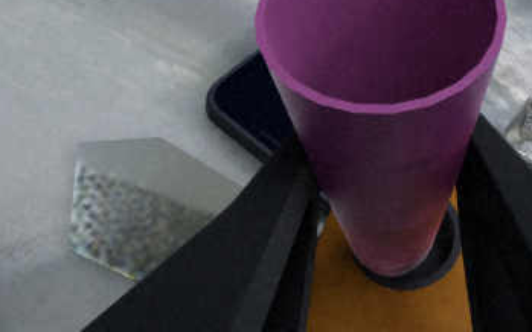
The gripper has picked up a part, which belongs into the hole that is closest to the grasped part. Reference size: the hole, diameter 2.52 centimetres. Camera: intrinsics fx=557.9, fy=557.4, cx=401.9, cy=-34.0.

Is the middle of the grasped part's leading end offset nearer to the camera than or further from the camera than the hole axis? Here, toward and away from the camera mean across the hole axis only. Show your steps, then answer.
Leading end at (391, 239), hole at (405, 231)
Gap along the axis ≈ 4.5 mm
Pushed straight in, it lands at (392, 249)
Its miss has a component of 16.6 px nearer to the camera
Scale that way ≈ 3.74 px/mm
Offset = 16.6 / 3.74 = 4.4 mm
Final answer: nearer
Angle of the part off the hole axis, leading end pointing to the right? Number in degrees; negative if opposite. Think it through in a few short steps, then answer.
Leading end at (391, 239)
50 mm back along its center line: (388, 132)
If it were straight, that would be at (381, 99)
The difference has a component of 5.4 px to the right
At about 5.15 px/mm, that's 5.4 / 5.15 = 1.0 mm
Its tail end leans asin(1.0 / 50) = 1° that way, so its leading end points to the left
Final answer: -1
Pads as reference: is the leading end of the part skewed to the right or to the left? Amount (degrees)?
right, 1°
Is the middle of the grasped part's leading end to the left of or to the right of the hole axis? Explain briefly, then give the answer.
Leading end at (391, 239), hole at (405, 231)
Gap along the axis ≈ 4.5 mm
Pushed straight in, it lands at (392, 249)
Its miss has a component of 14.2 px to the left
Scale that way ≈ 3.89 px/mm
Offset = 14.2 / 3.89 = 3.7 mm
Final answer: left
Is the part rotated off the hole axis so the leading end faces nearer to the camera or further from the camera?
further
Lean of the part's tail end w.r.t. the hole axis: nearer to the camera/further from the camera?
nearer
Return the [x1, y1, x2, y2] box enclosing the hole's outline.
[357, 189, 454, 281]
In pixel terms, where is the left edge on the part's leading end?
(356, 242)
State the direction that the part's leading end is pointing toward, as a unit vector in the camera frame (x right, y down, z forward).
[0.00, 0.74, 0.68]
